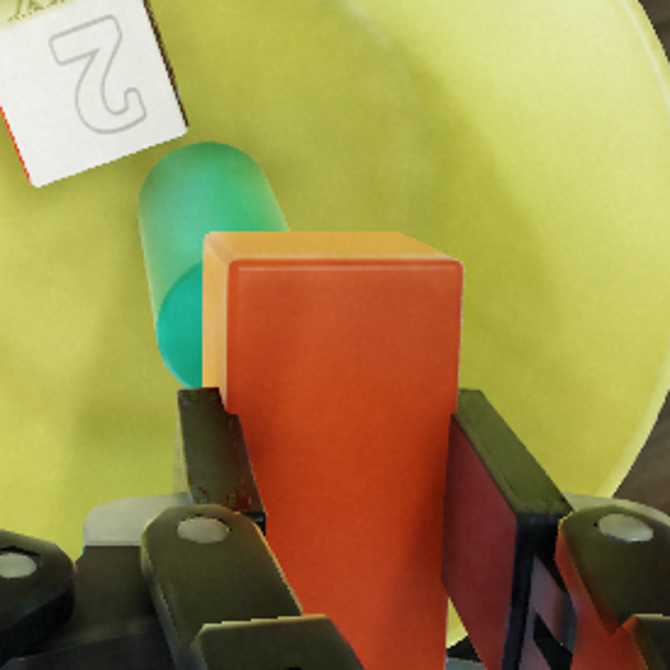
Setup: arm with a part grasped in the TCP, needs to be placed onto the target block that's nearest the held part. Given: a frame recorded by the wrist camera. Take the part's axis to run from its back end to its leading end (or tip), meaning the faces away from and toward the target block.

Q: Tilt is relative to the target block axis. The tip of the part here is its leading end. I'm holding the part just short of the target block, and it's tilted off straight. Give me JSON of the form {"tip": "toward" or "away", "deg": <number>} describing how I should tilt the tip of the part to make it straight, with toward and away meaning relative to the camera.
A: {"tip": "toward", "deg": 14}
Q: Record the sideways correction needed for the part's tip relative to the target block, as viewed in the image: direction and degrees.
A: Right, 4°
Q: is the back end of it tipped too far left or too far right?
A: right
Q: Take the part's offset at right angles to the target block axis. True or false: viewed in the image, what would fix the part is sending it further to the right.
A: False
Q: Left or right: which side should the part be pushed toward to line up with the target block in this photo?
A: left
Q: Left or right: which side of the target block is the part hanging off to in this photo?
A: right
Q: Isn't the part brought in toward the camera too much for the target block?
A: No
